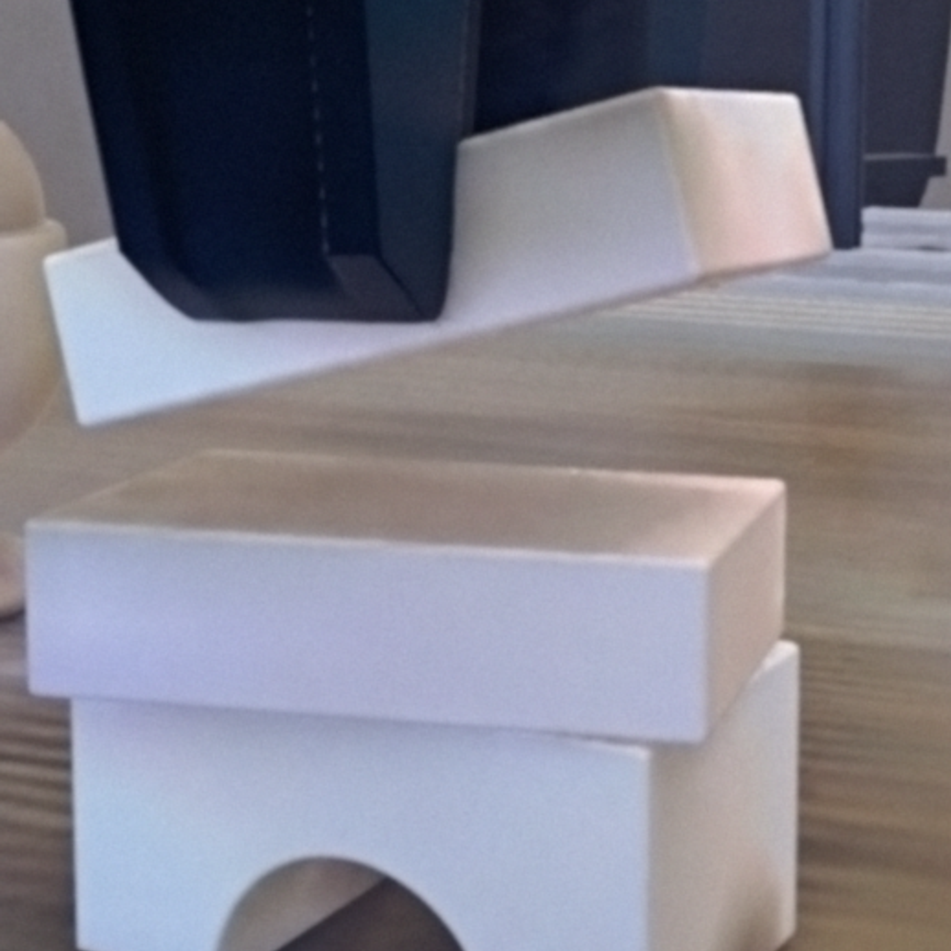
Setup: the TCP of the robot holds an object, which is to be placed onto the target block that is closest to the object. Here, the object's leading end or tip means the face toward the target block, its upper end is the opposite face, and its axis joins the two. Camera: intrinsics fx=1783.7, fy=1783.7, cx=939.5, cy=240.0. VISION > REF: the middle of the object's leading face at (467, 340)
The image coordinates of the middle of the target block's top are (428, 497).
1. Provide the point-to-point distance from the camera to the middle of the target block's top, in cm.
16.7 cm
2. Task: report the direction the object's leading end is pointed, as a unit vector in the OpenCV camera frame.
[0.22, 0.97, -0.01]
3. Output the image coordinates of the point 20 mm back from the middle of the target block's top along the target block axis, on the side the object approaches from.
(427, 274)
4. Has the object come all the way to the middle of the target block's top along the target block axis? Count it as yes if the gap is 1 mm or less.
No
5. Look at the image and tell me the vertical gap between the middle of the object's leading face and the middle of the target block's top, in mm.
15 mm
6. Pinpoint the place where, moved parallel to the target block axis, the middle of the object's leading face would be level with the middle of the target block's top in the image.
(468, 503)
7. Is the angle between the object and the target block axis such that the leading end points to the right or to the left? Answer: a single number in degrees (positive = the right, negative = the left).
12
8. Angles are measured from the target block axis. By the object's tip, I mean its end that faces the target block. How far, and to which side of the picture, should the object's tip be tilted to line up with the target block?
12° to the left
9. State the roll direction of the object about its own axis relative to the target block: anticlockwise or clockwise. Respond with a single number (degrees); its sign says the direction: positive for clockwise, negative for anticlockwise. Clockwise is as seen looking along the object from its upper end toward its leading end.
10
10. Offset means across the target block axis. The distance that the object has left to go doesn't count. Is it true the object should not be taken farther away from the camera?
No
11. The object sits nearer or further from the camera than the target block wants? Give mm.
Nearer, 3 mm.
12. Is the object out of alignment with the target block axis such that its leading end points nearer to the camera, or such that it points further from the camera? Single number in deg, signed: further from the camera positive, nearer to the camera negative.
-10
